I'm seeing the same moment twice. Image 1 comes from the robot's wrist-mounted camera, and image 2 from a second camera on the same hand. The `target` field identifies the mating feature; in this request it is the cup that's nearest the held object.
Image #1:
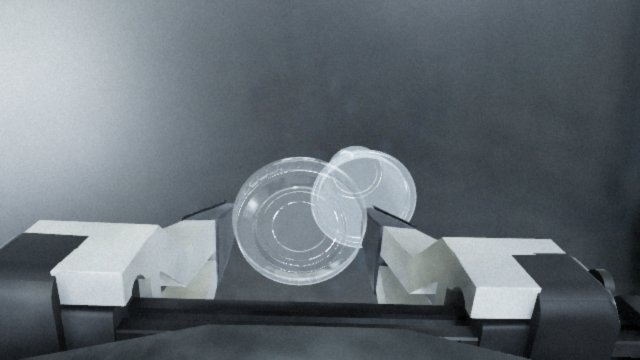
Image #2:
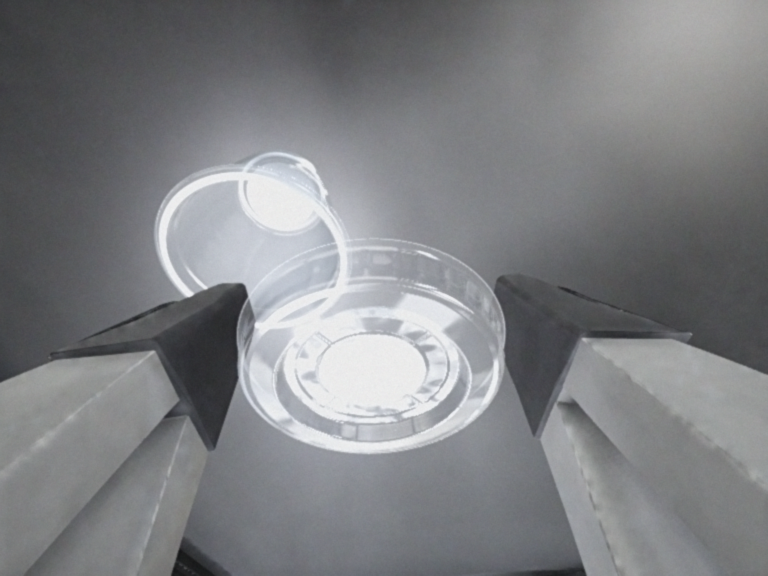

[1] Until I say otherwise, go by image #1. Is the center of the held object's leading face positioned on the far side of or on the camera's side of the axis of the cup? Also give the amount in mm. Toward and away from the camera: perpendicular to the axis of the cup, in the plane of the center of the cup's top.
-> camera's side, 8.2 mm
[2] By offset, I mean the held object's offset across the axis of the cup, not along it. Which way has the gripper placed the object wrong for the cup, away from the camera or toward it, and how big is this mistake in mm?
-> Toward the camera, 8.2 mm.
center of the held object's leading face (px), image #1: [300, 221]
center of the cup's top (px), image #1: [363, 201]
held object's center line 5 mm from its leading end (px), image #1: [300, 227]
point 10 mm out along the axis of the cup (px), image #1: [367, 212]
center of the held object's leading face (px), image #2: [372, 352]
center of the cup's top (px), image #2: [255, 261]
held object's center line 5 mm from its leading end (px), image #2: [372, 374]
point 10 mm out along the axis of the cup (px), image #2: [245, 288]
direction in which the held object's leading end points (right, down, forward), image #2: [-0.03, -0.61, 0.79]
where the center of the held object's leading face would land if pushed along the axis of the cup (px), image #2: [371, 268]
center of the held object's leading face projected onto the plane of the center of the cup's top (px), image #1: [300, 192]
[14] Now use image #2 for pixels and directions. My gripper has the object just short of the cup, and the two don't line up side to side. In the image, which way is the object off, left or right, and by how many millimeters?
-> Right, 25.8 mm
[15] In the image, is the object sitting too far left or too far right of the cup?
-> Right
